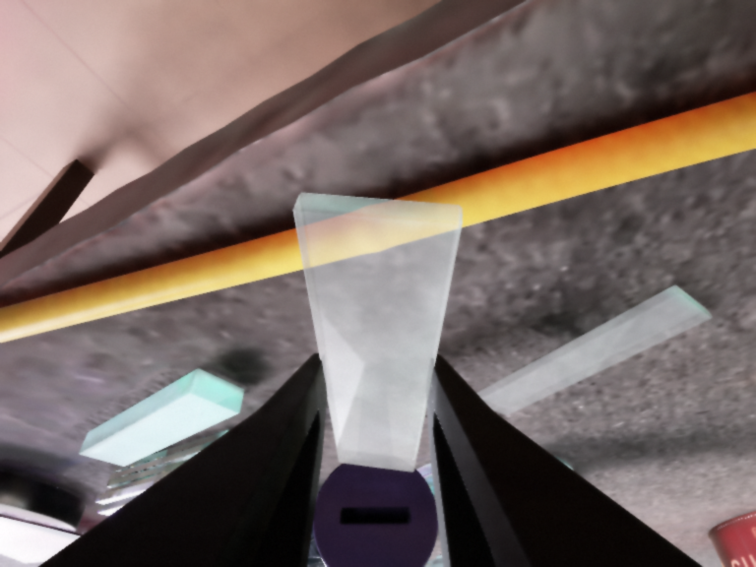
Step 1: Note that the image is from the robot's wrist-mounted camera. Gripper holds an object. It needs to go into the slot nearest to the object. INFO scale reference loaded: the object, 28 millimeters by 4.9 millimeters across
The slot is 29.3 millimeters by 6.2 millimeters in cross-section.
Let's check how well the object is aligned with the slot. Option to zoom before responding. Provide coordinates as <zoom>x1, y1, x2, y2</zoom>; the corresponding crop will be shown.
<zoom>180, 250, 480, 550</zoom>
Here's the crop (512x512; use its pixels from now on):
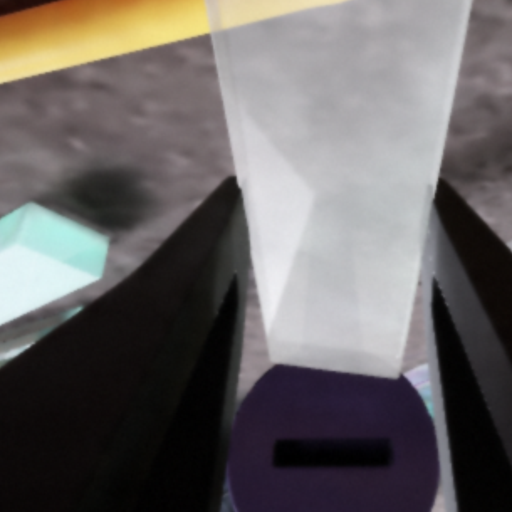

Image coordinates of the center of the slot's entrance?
[333, 452]

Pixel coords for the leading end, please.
[335, 360]

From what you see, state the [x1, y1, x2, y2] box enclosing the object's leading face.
[270, 340, 400, 379]

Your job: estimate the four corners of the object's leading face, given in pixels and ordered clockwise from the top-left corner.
[274, 340], [400, 356], [399, 379], [270, 363]

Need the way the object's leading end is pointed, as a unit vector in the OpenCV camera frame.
[0.00, 0.66, 0.75]

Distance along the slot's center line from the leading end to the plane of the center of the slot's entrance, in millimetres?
Hard to tell from nearly end-on: about 29 to 50 mm. A look from the side would settle it.

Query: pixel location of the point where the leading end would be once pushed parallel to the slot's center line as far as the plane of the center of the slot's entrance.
[334, 409]

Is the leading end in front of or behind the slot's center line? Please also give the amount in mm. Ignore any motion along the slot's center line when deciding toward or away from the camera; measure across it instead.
behind, 9.8 mm

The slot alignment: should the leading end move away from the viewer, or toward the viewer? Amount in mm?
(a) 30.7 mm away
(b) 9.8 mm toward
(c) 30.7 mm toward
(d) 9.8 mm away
b

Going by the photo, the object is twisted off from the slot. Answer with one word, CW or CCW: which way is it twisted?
CW

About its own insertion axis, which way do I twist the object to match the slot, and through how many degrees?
Counterclockwise, through 8 degrees.

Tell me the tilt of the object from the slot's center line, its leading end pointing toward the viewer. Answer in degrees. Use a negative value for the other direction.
0
